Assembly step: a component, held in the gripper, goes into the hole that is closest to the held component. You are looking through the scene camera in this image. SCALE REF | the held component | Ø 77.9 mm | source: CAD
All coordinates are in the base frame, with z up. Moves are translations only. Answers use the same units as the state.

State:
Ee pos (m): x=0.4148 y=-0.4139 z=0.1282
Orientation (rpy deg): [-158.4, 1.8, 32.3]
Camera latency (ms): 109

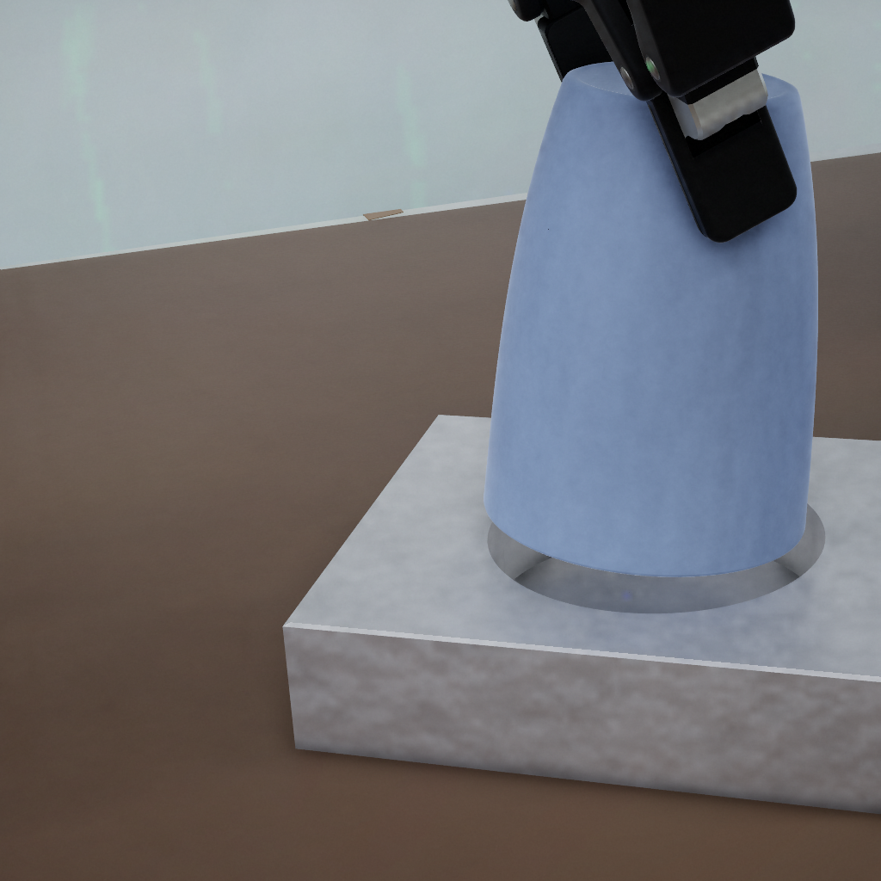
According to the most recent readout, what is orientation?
[-158.4, 1.8, 32.3]
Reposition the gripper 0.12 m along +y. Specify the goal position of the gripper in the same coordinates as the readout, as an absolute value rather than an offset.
x=0.4148 y=-0.2939 z=0.1282
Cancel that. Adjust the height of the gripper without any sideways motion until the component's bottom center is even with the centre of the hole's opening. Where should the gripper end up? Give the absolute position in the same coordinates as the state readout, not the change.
x=0.4148 y=-0.4139 z=0.1234
